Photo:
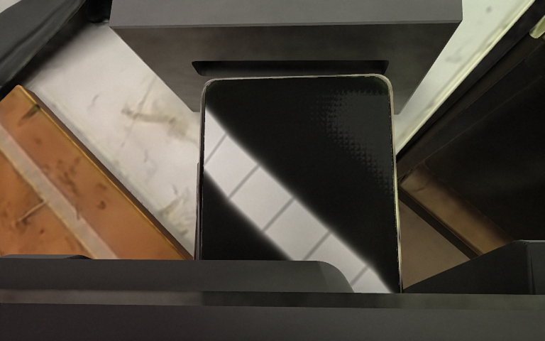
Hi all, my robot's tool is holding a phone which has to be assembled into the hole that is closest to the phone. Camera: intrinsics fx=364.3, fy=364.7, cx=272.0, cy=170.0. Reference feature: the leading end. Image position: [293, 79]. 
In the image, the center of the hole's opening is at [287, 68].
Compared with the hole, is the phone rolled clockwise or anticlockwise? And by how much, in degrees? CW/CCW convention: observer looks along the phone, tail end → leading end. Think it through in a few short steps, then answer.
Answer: Across its leading end, its midline runs from [208, 82] to [382, 77]
Matched to the hole, that would run from [209, 83] to [382, 75]
So it's rolled about 2° clockwise
Answer: 2° clockwise
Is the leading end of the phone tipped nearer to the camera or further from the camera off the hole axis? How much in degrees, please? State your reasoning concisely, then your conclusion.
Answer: If it were straight, the phone would be seen about 66° from end-on
It's seen about 67° from end-on
Its tail end leans 67 - 66 = 1° further from the camera, so its leading end points nearer to the camera
Answer: 1° nearer
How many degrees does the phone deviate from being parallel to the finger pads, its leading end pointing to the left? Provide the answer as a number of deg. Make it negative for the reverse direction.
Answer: 0
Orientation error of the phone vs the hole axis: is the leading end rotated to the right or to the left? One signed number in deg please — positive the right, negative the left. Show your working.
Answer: Leading end at [293, 79]
50 mm back along its center line: [295, 203]
If it were straight, that would be at [287, 202]
The difference has a component of 7.1 px to the right
At about 2.61 px/mm, that's 7.1 / 2.61 = 2.7 mm
Its tail end leans asin(2.7 / 50) = 3° that way, so its leading end points to the left
Answer: -3
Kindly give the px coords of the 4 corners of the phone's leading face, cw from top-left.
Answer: [204, 76], [385, 70], [378, 82], [212, 87]
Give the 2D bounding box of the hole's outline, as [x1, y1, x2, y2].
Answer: [189, 59, 390, 76]
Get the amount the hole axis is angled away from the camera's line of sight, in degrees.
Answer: 64
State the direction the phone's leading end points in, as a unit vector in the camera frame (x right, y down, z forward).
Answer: [0.00, -0.99, 0.16]
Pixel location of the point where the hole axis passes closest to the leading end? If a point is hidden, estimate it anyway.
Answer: [287, 76]
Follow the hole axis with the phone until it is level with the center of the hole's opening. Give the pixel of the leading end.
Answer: [294, 71]
